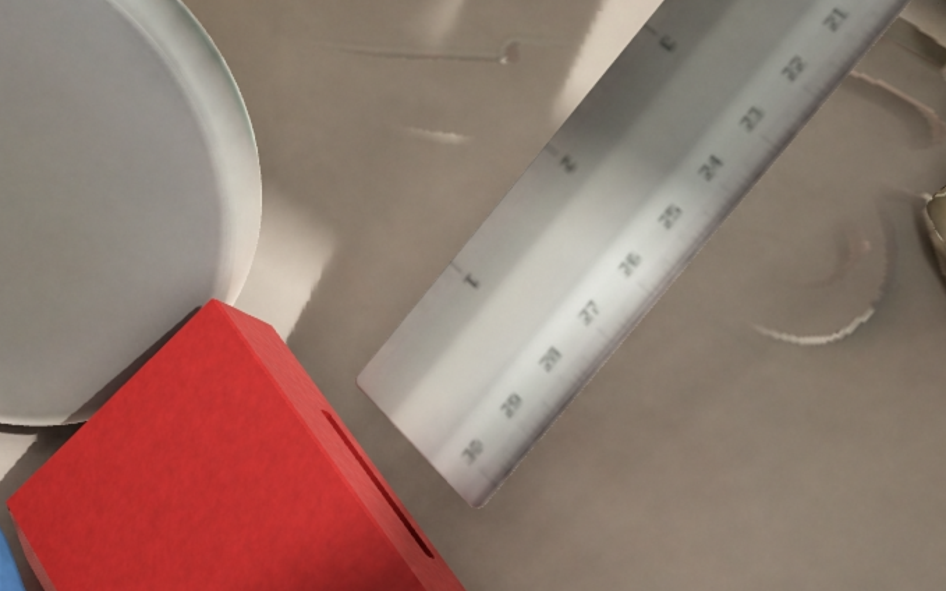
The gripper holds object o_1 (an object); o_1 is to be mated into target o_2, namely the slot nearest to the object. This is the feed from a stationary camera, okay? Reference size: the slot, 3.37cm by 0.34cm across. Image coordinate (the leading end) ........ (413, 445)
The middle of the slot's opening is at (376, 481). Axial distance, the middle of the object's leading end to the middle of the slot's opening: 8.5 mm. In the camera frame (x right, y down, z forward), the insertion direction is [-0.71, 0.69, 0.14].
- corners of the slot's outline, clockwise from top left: (319, 408), (328, 412), (436, 559), (427, 556)
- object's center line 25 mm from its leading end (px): (507, 332)
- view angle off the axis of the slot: 76 deg
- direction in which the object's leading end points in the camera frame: [-0.63, 0.77, 0.15]
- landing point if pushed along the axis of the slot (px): (377, 479)
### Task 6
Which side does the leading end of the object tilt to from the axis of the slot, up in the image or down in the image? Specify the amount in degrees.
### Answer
7 deg down
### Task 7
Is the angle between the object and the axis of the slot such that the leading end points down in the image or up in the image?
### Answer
down
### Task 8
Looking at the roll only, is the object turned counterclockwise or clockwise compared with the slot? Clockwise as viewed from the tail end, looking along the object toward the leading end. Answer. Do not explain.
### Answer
counterclockwise
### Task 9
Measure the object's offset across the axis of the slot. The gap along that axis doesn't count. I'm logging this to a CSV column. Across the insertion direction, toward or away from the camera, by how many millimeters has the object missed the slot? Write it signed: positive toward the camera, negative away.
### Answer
-2
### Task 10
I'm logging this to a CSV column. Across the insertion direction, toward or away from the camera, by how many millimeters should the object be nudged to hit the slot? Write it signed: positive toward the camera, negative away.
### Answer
2
